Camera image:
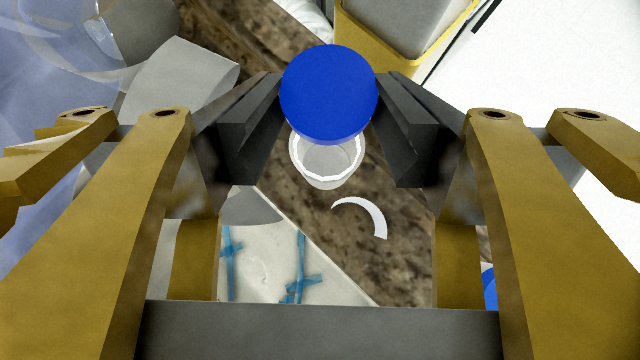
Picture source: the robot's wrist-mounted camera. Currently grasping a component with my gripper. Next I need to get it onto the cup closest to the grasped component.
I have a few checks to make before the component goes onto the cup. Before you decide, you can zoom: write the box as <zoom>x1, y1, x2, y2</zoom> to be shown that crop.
<zoom>230, 50, 420, 240</zoom>
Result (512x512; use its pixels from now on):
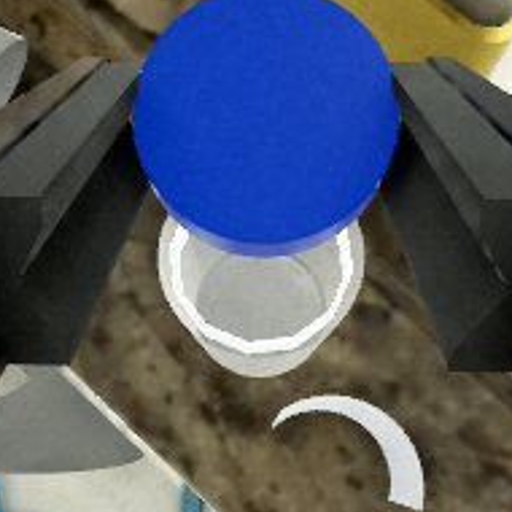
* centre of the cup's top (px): (260, 258)
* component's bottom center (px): (265, 135)
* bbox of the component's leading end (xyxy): [141, 16, 390, 257]
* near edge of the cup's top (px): (258, 349)
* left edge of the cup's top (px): (168, 256)
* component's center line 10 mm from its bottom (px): (265, 111)
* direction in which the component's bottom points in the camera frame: [0.03, 0.08, 1.00]
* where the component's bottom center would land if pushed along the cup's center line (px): (263, 186)
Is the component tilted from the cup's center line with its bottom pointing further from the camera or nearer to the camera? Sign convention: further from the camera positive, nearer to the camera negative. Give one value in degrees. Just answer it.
5
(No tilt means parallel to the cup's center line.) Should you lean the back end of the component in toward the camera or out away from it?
away
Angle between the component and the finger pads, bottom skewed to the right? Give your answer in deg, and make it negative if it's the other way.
0
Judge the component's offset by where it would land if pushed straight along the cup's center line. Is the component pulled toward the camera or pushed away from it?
pushed
